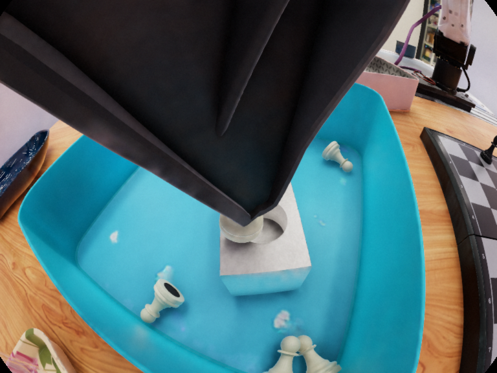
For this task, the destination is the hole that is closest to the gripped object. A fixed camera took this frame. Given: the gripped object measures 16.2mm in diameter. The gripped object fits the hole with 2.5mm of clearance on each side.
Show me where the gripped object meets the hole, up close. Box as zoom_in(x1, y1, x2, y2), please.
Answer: zoom_in(170, 180, 310, 320)
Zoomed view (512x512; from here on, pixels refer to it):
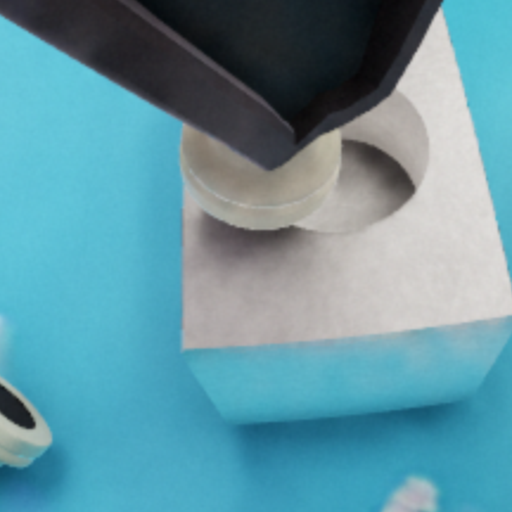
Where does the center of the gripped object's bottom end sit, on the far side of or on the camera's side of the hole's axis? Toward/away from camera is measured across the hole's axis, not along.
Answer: camera's side
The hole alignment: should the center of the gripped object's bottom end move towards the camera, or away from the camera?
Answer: away
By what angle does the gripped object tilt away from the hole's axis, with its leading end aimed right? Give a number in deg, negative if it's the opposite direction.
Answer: -9
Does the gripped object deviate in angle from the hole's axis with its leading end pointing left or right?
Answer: left
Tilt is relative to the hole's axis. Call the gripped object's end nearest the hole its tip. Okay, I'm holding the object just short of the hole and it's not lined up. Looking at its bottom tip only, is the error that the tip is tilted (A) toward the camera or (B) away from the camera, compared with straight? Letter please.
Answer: A
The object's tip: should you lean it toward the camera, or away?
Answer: away
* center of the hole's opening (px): (333, 145)
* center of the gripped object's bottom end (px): (259, 164)
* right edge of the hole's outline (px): (428, 134)
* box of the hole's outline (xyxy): [238, 70, 429, 231]
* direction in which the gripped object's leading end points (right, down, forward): [-0.09, 0.73, 0.67]
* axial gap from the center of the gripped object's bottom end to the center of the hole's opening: 4 mm
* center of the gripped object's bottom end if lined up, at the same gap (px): (333, 124)
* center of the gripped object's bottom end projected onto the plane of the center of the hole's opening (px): (262, 184)
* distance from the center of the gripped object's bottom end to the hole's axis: 9 mm
